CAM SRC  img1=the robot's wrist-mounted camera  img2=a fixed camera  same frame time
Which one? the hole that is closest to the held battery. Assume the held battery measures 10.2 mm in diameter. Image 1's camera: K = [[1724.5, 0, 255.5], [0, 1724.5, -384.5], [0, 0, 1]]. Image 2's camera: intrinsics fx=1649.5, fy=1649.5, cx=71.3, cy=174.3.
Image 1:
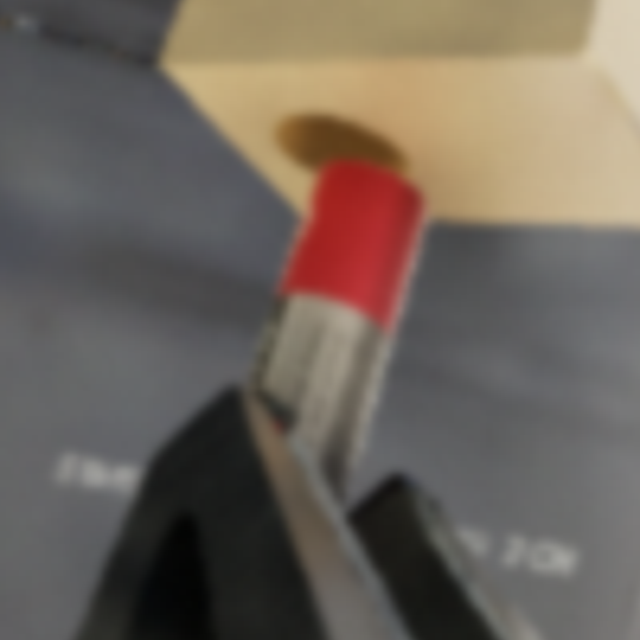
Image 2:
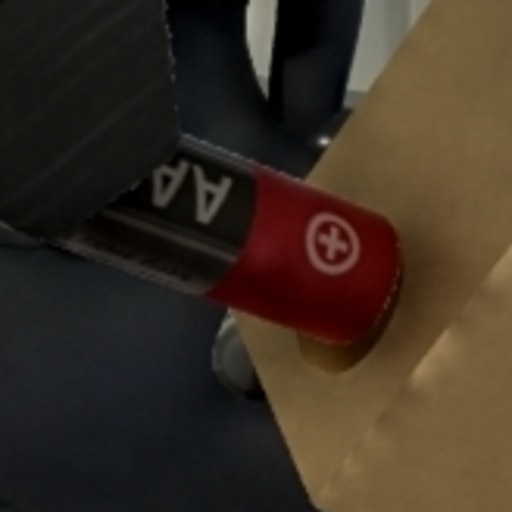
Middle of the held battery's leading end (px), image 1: (378, 174)
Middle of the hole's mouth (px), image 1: (341, 152)
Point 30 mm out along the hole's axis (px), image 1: (237, 496)
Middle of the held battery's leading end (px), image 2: (372, 284)
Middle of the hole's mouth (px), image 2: (348, 293)
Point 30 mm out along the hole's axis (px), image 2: (1, 153)
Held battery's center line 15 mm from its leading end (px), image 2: (201, 219)
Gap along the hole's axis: 0.6 mm
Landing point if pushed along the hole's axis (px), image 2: (379, 287)
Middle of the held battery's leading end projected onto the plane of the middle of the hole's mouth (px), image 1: (379, 168)
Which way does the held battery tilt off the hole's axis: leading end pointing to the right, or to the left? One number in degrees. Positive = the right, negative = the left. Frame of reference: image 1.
1
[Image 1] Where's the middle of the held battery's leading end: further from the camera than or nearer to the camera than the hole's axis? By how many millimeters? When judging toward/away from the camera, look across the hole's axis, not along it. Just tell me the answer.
0.5 mm further
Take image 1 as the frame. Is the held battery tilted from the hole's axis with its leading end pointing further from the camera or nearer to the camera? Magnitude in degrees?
1 degree nearer
